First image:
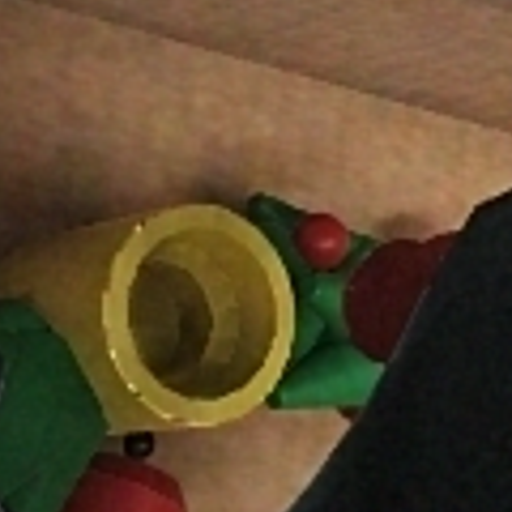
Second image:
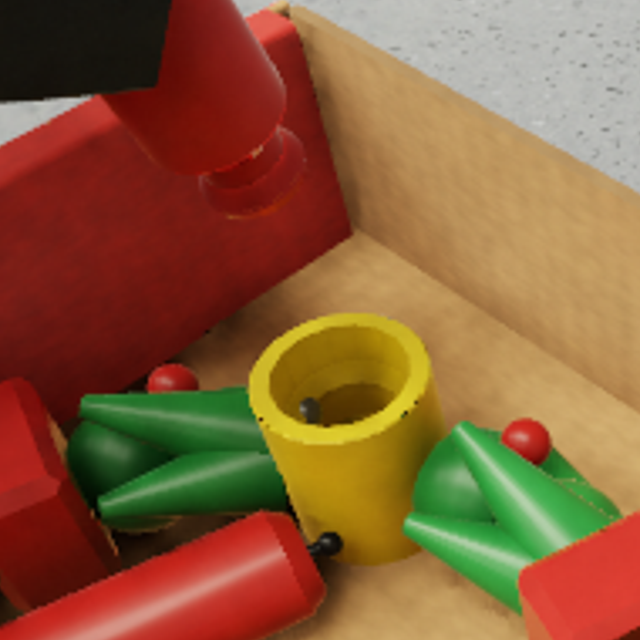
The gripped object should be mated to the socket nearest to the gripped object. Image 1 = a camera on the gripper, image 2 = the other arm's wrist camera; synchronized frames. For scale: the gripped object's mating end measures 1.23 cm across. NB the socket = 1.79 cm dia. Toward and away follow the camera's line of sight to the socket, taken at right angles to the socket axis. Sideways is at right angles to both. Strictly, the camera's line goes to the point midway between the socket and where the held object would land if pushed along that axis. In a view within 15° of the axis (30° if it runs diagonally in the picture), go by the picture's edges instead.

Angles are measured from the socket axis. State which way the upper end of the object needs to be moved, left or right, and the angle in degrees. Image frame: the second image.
Right, 13 degrees

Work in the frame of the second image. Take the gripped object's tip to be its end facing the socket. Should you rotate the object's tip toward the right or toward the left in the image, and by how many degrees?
Toward the left, 13°

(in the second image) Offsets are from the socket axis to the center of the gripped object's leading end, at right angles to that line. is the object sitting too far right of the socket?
no

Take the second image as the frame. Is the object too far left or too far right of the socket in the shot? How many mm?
Left, 2 mm

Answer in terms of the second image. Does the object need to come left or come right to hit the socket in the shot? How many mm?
Right, 2 mm

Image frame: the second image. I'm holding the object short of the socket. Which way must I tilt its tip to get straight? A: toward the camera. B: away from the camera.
A
